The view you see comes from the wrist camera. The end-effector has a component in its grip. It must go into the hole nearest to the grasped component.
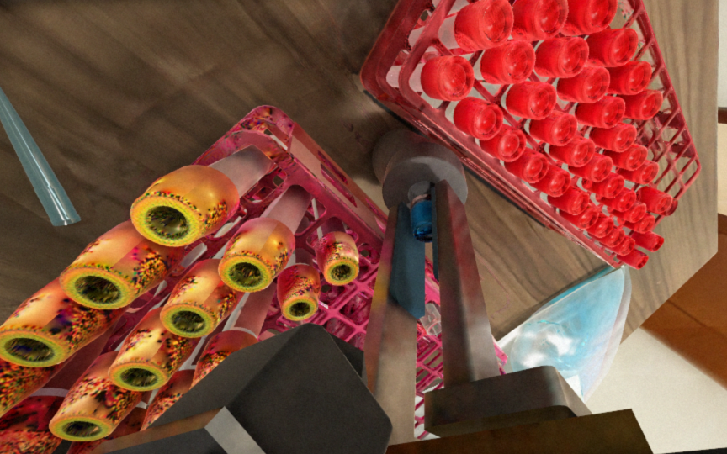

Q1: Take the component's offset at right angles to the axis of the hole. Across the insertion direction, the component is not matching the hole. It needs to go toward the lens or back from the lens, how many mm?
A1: Back from the lens, 1.8 mm.
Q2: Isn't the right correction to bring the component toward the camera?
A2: No
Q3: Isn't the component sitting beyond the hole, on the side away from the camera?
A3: No
